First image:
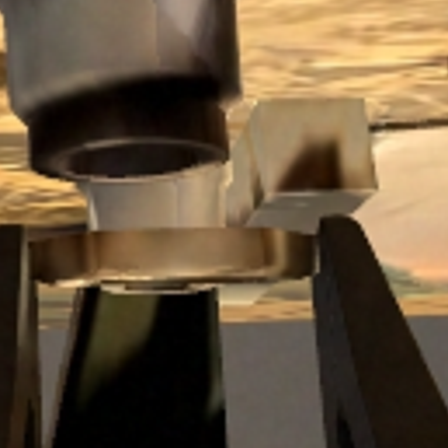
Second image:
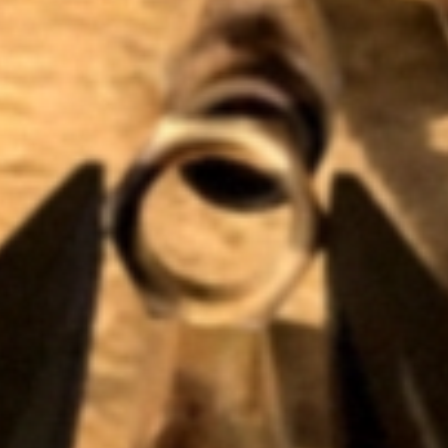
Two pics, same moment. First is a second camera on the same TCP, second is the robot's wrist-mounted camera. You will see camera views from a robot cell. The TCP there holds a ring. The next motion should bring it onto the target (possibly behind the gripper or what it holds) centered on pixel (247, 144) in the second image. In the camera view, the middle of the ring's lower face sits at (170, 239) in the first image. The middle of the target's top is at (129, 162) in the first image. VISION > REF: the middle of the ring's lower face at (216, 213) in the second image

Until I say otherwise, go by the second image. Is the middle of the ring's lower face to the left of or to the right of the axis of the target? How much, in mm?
4 mm left
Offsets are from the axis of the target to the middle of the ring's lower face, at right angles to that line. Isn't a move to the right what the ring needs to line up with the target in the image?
Yes
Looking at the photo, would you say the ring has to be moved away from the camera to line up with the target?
No
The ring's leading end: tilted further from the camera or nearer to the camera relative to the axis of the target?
Further
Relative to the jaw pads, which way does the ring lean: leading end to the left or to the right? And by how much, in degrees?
Unclear from this view: probably between 5.0° left and 29.0° right. I'd look again from closer, or from another side.
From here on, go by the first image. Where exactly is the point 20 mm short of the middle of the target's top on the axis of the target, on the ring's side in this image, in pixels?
(142, 366)
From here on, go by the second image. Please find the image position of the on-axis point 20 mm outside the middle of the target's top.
(245, 238)
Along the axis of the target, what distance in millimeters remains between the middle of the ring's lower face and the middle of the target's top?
9 mm
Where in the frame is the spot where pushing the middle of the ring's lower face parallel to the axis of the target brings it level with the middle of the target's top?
(220, 174)
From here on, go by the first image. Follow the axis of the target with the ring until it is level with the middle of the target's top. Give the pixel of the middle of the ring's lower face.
(163, 150)
